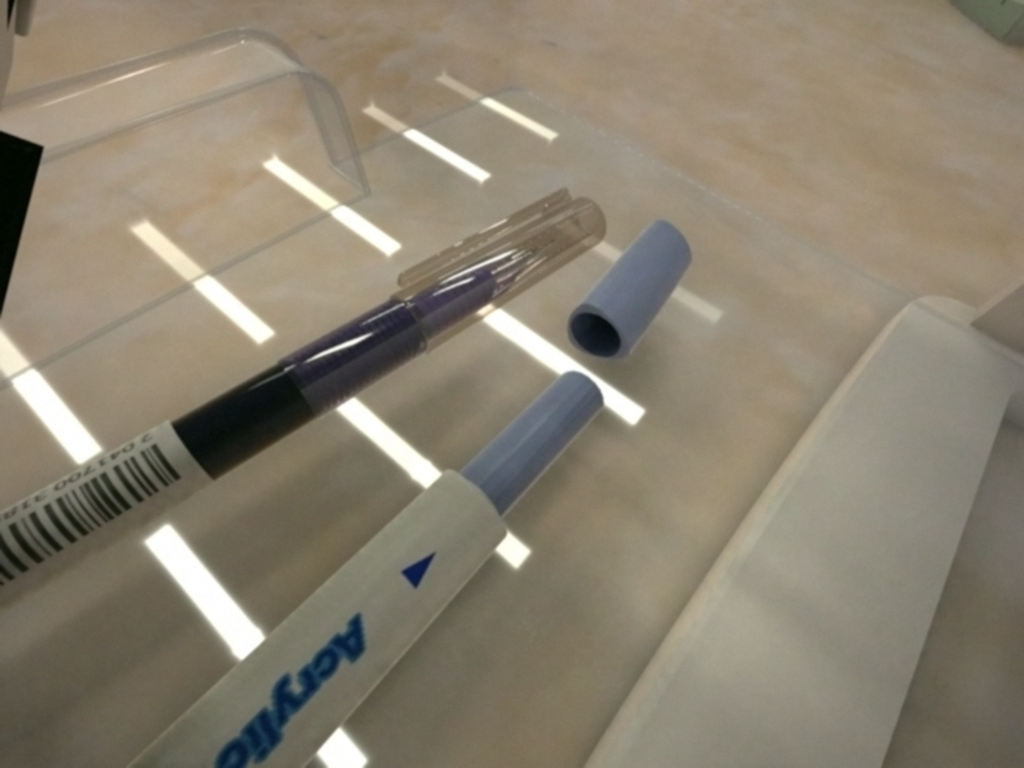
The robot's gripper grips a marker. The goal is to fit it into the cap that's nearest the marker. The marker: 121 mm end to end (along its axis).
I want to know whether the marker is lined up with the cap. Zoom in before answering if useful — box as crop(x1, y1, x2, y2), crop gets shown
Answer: crop(430, 250, 740, 560)
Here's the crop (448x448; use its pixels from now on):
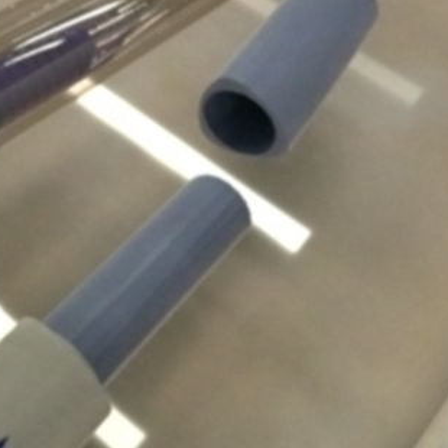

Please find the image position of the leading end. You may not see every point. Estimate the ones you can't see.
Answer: x=219, y=205

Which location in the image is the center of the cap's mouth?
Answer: x=238, y=123

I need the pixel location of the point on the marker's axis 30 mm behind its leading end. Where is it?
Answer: x=46, y=381

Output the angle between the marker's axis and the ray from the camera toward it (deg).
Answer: 53°

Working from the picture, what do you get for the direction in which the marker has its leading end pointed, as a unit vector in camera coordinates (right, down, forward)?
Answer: [0.63, -0.56, 0.53]

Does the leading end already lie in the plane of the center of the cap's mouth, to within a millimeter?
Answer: no

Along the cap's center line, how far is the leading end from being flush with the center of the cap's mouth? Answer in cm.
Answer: 0.98 cm

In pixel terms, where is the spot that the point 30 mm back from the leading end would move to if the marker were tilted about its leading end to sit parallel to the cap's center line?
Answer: x=68, y=408

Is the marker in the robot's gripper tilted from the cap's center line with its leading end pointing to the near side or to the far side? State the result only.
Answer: far side

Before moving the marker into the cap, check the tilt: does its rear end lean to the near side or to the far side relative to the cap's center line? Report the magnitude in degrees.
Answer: near side, 4°

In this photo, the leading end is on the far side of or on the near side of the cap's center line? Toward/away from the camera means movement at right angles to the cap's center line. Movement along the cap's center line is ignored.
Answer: far side

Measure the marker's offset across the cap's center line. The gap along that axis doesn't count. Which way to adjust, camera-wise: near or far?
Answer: Near.

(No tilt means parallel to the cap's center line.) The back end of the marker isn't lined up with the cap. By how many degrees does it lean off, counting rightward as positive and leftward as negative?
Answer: -6°

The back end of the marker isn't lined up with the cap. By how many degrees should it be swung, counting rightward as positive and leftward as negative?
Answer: +6°

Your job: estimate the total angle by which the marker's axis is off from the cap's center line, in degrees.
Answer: 7°
